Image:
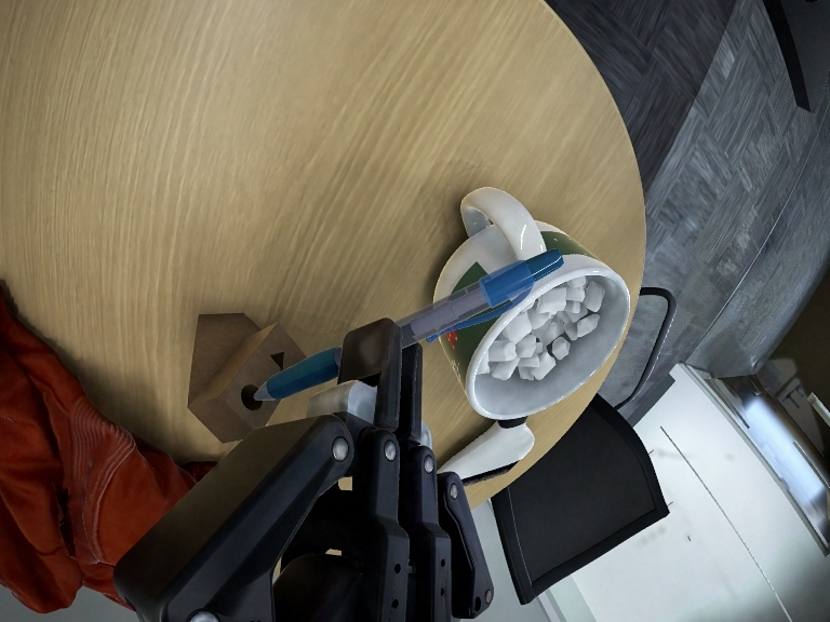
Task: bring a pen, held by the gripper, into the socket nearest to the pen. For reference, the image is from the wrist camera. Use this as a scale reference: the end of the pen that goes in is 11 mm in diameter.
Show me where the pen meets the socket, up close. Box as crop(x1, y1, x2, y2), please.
crop(190, 330, 310, 450)
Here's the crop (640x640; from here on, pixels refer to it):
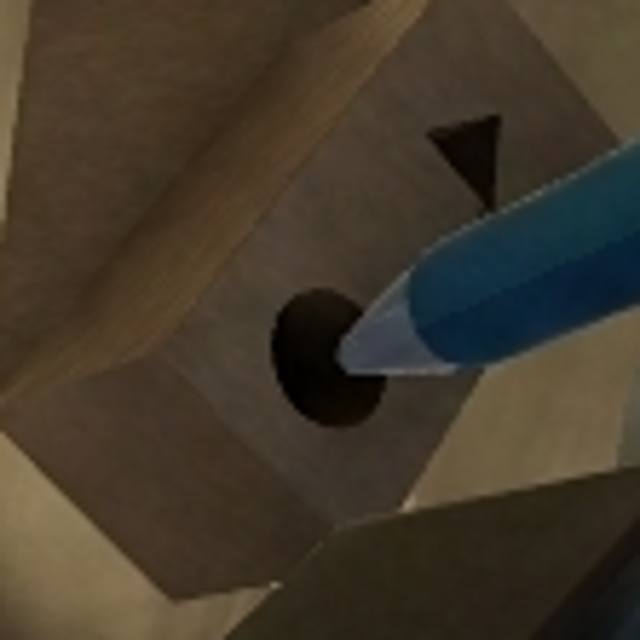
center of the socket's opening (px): [329, 358]
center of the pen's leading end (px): [342, 360]
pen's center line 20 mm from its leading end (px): [497, 292]
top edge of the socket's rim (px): [307, 289]
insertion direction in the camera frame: [-0.84, 0.33, 0.42]
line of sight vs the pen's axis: 43°
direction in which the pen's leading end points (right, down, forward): [-0.85, 0.40, 0.34]
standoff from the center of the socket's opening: 7.2 mm
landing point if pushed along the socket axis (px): [295, 375]
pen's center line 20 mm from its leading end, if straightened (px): [490, 312]

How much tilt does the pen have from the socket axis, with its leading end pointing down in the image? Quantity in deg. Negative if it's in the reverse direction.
4

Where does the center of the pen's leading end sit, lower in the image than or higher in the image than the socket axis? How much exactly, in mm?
0.5 mm lower

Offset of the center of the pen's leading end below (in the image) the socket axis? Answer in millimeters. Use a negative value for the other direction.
0.5

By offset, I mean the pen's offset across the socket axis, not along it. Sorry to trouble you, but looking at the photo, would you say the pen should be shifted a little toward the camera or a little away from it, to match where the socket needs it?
away

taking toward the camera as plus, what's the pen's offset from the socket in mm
+4.3 mm

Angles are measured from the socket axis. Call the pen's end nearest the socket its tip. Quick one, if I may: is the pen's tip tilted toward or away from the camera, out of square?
Toward
